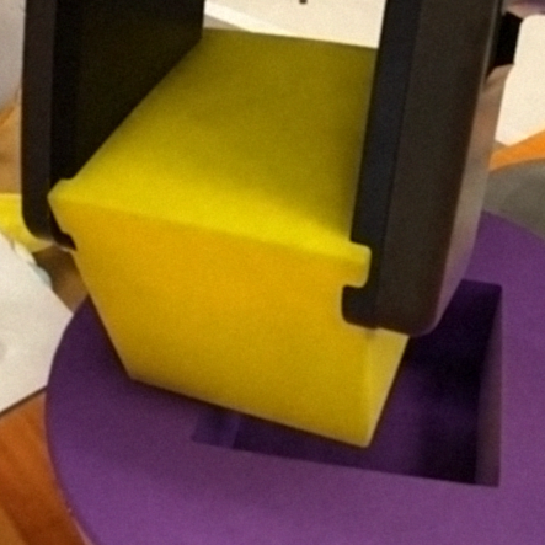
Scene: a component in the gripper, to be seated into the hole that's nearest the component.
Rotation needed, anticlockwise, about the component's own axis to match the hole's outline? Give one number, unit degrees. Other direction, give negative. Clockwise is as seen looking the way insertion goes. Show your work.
Across its bottom, its midline runs from [184, 283] to [407, 340]
Matched to the hole, that would run from [177, 299] to [411, 323]
So it's rolled about 10° clockwise
So: 10

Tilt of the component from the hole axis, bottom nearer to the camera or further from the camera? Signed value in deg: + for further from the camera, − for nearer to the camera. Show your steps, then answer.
If it were straight, the component would be seen about 48° from end-on
It's seen about 39° from end-on
Its tail end leans 48 - 39 = 9° nearer to the camera, so its bottom points further from the camera
So: 9

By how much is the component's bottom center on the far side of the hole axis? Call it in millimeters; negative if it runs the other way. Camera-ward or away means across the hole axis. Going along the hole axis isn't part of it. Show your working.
Bottom at [290, 310], hole at [365, 353]
Gap along the axis ≈ 3.4 mm
Pushed straight in, it lands at [290, 331]
Its miss has a component of 18.9 px further from the camera
Scale that way ≈ 5.79 px/mm
Offset = 18.9 / 5.79 = 3.3 mm
So: 3.3

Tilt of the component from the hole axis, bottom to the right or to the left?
right

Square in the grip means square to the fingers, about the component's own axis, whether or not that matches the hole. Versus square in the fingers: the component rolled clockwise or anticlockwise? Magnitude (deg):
0°

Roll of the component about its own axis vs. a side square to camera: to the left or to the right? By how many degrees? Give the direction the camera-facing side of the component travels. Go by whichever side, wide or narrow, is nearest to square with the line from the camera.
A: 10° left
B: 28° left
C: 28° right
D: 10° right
B
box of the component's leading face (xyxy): [128, 205, 439, 450]
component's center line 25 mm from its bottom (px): [267, 144]
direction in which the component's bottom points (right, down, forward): [0.01, 0.55, 0.84]
